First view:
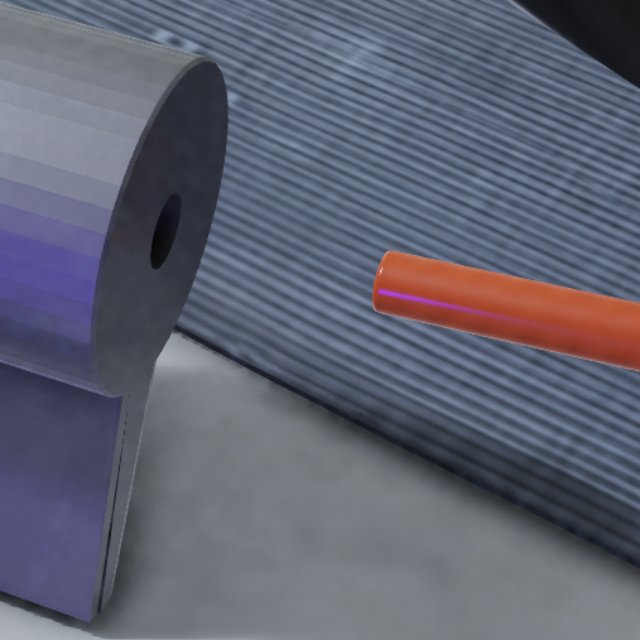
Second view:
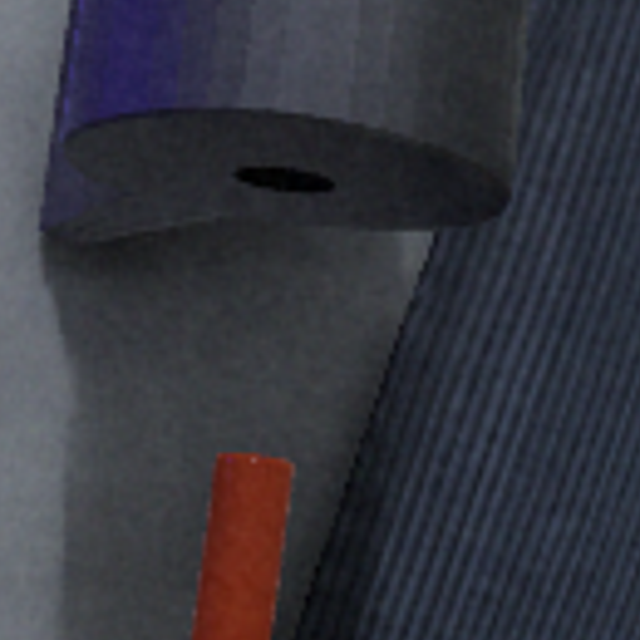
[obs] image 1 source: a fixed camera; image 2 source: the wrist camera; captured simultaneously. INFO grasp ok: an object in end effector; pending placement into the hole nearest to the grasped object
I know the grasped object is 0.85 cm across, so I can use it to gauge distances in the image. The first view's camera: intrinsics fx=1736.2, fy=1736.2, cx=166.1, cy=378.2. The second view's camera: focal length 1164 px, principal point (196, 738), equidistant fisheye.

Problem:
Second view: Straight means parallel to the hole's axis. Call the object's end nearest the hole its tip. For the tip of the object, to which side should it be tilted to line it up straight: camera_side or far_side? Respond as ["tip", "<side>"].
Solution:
["tip", "camera_side"]
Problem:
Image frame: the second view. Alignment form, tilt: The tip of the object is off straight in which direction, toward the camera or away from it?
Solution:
The tip is off straight by 8° away from the camera.
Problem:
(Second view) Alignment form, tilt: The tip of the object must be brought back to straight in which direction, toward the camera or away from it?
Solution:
The tip must be brought back 8° toward the camera.
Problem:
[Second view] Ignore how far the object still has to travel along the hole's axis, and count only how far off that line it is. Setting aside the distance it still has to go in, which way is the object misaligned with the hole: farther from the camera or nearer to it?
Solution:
Nearer
